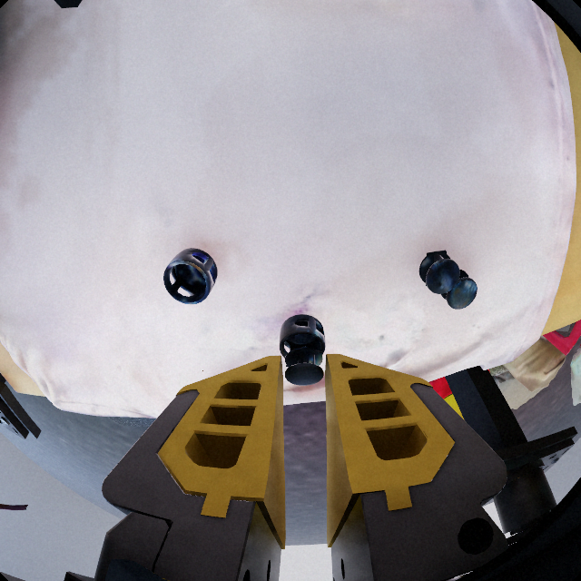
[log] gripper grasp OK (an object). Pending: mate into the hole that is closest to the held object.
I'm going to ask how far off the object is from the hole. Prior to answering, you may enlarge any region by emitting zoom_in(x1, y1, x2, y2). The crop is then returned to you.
zoom_in(250, 310, 350, 410)
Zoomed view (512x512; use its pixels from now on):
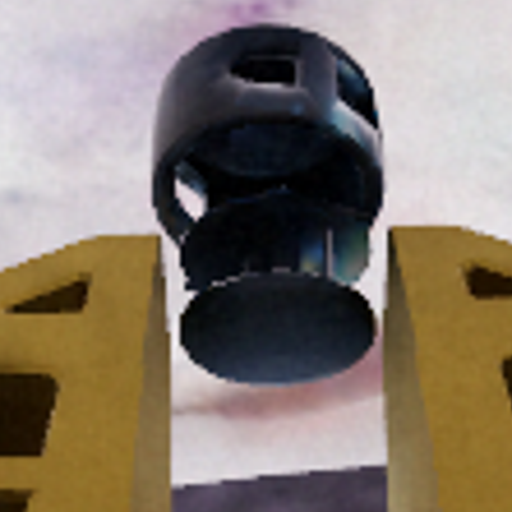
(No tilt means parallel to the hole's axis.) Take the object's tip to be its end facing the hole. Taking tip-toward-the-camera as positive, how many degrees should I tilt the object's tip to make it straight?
-11.5 degrees
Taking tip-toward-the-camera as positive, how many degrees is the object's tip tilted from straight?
11.5 degrees
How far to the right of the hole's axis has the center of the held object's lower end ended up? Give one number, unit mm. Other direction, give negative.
0
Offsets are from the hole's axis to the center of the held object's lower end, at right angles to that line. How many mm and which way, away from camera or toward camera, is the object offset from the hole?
3 mm away from the camera.
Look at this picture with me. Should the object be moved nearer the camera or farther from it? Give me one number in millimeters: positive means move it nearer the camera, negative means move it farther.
+3 mm
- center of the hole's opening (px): (268,201)
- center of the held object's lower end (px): (275,247)
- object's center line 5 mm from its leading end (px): (277,308)
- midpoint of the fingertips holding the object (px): (275,273)
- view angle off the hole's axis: 43.0°
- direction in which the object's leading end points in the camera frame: [0.01, -0.67, 0.74]
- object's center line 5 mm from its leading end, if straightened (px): (276,299)
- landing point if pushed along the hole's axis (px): (275,228)
